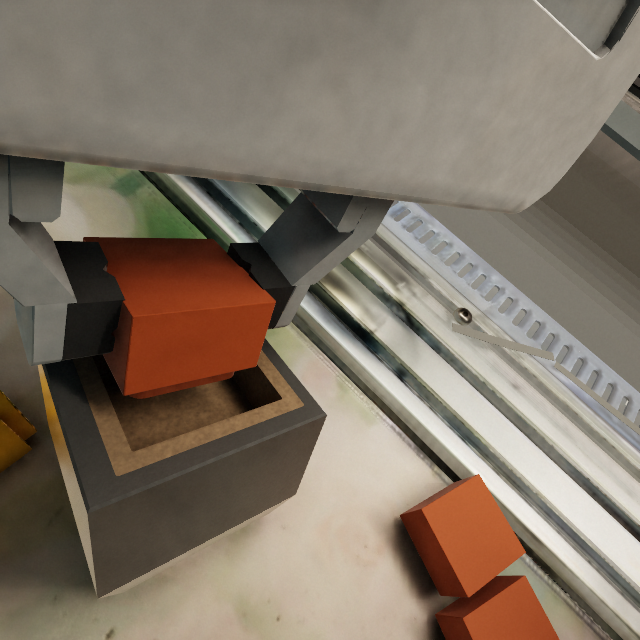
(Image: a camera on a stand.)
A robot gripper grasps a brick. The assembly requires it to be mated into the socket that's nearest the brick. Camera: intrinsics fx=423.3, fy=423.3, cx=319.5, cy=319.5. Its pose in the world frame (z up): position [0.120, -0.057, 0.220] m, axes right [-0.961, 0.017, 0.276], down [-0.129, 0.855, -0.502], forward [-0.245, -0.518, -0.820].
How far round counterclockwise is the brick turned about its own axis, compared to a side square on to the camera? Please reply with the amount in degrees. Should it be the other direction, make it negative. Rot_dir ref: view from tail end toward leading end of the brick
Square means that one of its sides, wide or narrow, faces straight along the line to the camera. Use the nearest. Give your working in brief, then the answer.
Across its leading end, its midline runs from x=110, y=364 to x=214, y=346
Square to the camera, that would run from x=108, y=347 to x=220, y=361
So it's rolled about 27° counterclockwise
=> +27

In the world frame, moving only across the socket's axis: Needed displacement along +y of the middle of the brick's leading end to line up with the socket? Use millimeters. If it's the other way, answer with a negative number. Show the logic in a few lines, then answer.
Move right ≈ 4.5 mm, along [-1.00, -0.08, -0.03]
Move to the far side ≈ -3.0 mm, along [0.09, -0.92, -0.37]
y: 4.5 × -0.08 + -3.0 × -0.92 = 2.4 mm
=> +2.4

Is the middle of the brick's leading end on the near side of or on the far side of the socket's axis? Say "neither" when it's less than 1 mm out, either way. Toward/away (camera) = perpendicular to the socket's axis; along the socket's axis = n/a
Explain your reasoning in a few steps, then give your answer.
Leading end at x=166, y=354, socket at x=184, y=369
Gap along the axis ≈ 2.0 mm
Pushed straight in, it lands at x=166, y=360
Its miss has a component of 8.4 px to the far side
Scale that way ≈ 2.78 px/mm
Offset = 8.4 / 2.78 = 3.0 mm
=> Far side

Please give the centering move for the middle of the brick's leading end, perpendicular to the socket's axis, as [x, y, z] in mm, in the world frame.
[-4.8, 2.4, 1.0]

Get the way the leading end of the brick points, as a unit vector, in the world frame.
[0.07, 0.45, -0.89]

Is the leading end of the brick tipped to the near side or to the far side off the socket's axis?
Near side

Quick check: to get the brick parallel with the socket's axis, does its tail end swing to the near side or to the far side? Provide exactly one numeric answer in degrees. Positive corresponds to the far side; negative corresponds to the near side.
-4

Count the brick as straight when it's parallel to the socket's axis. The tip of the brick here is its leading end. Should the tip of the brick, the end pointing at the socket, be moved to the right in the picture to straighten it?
Yes

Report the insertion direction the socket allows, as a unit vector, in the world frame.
[0.00, 0.37, -0.93]
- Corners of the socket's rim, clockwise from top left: x=85, y=340, x=219, y=314, x=282, y=398, x=132, y=452
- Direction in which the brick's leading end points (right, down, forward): [-0.31, 0.82, 0.48]
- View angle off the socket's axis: 45 deg
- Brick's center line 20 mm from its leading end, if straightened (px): x=170, y=288
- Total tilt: 6 deg
